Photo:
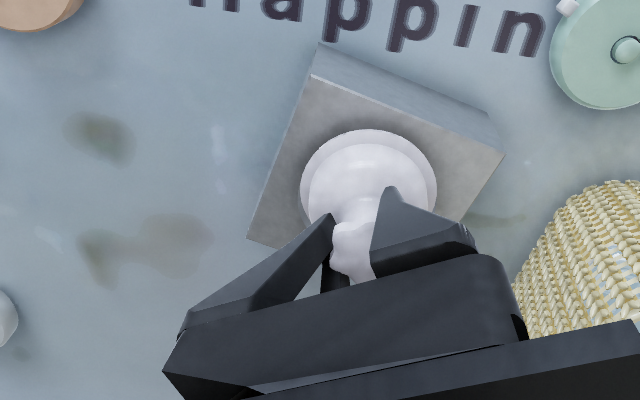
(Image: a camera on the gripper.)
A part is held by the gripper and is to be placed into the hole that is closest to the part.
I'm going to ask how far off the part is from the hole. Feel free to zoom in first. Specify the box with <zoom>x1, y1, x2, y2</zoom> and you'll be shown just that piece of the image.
<zoom>210, 40, 530, 360</zoom>
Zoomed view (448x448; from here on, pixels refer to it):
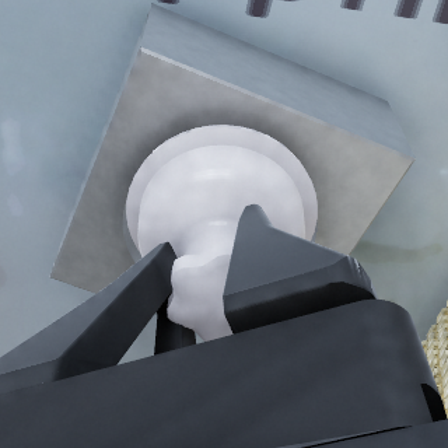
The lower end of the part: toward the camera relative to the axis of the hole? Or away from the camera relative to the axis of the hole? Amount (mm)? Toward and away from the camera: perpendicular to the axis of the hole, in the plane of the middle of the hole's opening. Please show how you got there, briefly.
Leading end at (220, 210), hole at (218, 228)
Gap along the axis ≈ 5.2 mm
Pushed straight in, it lands at (220, 200)
Its miss has a component of 27.8 px toward the camera
Scale that way ≈ 2.9 px/mm
Offset = 27.8 / 2.9 = 9.6 mm
=> 9.6 mm toward
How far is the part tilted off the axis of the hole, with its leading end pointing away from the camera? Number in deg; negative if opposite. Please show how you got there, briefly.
If it were straight, the part would be seen about 32° from end-on
It's seen about 30° from end-on
Its back end leans 32 - 30 = 2° toward the camera, so its leading end points away from the camera
=> +2
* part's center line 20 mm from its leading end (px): (220, 249)
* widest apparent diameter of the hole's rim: 194 px
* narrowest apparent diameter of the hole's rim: 162 px
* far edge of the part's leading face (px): (220, 285)
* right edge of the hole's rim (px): (317, 228)
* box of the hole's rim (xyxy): [123, 141, 317, 303]
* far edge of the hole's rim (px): (219, 304)
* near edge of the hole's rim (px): (218, 141)
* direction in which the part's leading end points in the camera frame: [0.08, -0.52, 0.85]
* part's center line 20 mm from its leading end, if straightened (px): (220, 251)
